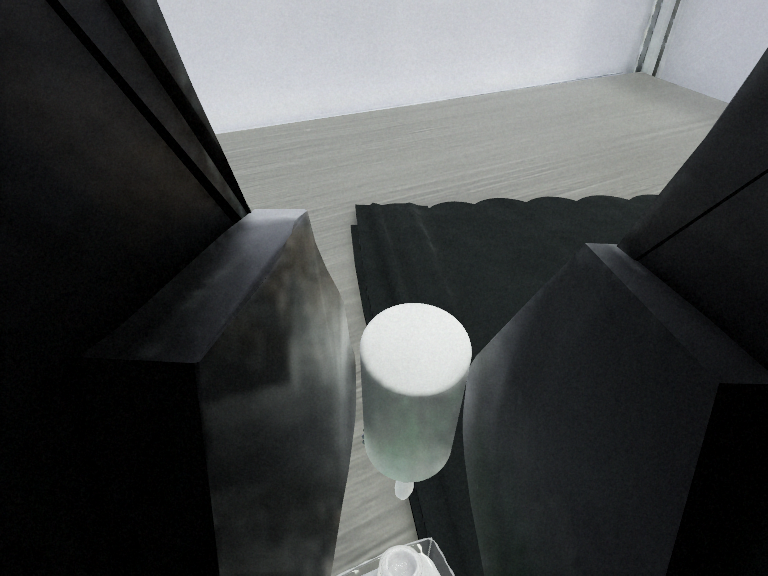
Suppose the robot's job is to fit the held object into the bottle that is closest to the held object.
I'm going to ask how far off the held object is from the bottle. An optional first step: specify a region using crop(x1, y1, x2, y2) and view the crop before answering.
crop(280, 286, 570, 576)
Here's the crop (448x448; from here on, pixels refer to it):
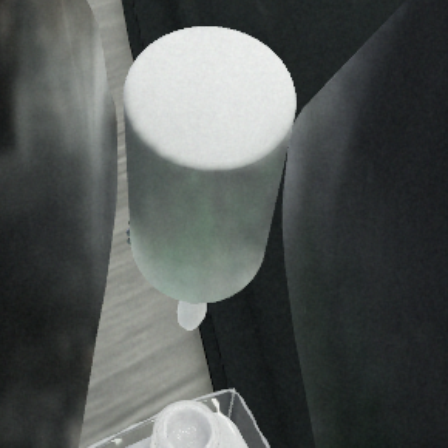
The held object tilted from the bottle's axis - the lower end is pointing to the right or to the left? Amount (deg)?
Right, 1°
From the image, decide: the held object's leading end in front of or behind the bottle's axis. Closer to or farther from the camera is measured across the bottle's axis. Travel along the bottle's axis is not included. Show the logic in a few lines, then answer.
Lower end at (190, 322), bottle at (188, 428)
Gap along the axis ≈ 32.1 mm
Pushed straight in, it lands at (176, 438)
Its miss has a component of 11.6 px toward the viewer
Scale that way ≈ 6.02 px/mm
Offset = 11.6 / 6.02 = 1.9 mm
Answer: In front
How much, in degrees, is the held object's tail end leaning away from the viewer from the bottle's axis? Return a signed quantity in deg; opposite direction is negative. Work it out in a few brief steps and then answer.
If it were straight, the held object would be seen about 34° from end-on
It's seen about 20° from end-on
Its tail end leans 34 - 20 = 14° toward the viewer, so its lower end points away from the viewer
Answer: -14
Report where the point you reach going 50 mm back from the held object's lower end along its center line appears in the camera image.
(206, 134)
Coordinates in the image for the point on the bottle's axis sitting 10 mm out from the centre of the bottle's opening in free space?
(193, 396)
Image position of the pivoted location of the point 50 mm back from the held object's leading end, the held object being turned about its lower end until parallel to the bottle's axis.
(225, 48)
